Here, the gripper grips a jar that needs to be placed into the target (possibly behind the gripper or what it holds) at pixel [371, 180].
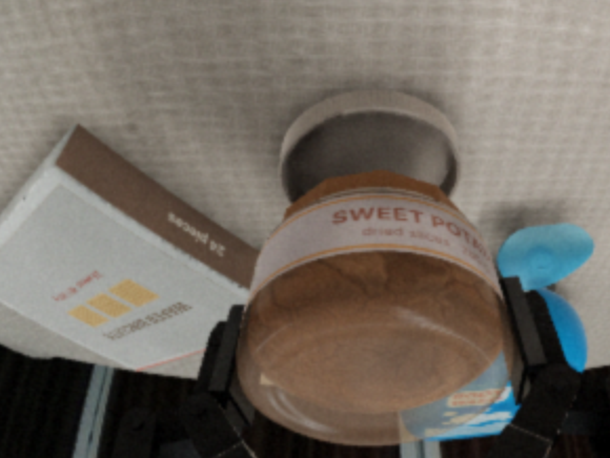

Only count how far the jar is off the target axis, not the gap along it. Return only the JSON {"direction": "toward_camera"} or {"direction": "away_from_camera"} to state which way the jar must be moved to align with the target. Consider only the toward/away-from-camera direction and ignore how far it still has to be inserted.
{"direction": "away_from_camera"}
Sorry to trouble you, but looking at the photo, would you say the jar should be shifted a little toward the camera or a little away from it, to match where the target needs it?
away
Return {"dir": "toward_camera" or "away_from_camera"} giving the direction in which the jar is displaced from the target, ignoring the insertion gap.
{"dir": "toward_camera"}
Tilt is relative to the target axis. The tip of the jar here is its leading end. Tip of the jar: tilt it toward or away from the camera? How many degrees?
Toward, 13°
